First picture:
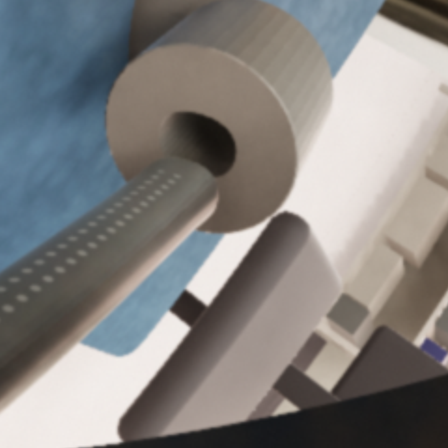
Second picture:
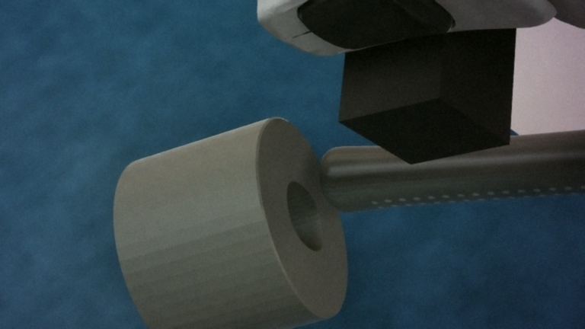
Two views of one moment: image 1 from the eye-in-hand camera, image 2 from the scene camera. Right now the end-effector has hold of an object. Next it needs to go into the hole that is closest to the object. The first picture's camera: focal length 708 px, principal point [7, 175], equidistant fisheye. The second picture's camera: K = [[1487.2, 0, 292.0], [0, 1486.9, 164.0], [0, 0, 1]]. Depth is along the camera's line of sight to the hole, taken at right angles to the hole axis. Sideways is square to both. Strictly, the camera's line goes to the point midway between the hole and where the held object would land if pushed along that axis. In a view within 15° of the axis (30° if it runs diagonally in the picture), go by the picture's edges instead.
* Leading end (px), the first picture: [183, 186]
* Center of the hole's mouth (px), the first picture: [196, 144]
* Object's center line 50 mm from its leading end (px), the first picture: [110, 248]
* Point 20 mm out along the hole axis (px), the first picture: [170, 176]
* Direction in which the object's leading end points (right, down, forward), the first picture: [0.56, -0.28, 0.78]
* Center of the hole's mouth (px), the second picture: [305, 216]
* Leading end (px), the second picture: [333, 181]
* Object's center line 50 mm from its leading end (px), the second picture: [487, 169]
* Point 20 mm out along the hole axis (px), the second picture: [364, 199]
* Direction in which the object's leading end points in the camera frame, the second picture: [-0.89, 0.07, 0.45]
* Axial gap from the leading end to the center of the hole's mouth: 11.3 mm
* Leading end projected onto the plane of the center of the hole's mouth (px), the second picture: [300, 190]
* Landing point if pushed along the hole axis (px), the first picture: [197, 168]

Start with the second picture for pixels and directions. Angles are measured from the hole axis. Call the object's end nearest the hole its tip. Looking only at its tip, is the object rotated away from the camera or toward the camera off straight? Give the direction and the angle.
Away from the camera, 6°

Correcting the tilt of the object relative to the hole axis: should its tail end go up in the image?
Yes

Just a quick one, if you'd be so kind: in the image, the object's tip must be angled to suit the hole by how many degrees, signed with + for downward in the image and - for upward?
+11°

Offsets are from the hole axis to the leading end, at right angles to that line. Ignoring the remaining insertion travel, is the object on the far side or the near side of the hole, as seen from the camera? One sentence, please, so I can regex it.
It is on the far side.

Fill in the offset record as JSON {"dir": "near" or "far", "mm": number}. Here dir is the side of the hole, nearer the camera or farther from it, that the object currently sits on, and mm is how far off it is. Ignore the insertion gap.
{"dir": "far", "mm": 2.4}

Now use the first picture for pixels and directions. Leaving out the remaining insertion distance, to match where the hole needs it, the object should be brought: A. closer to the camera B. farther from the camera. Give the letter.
A

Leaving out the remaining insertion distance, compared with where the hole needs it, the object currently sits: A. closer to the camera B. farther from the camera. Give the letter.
B

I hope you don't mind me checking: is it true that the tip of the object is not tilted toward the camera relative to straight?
Yes
